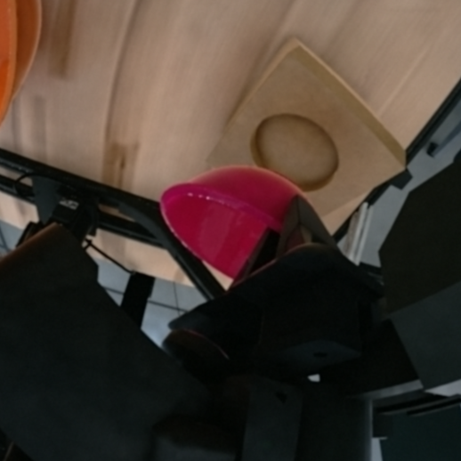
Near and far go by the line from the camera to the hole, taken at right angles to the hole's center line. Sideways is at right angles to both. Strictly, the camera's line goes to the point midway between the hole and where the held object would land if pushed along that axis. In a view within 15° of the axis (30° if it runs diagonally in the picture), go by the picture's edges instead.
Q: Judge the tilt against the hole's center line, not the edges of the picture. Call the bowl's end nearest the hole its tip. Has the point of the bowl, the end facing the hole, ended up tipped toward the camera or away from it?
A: Toward the camera
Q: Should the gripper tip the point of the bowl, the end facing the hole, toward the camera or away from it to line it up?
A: Away from it
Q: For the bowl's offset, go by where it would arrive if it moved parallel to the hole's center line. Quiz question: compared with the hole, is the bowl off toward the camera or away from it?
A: Away from it
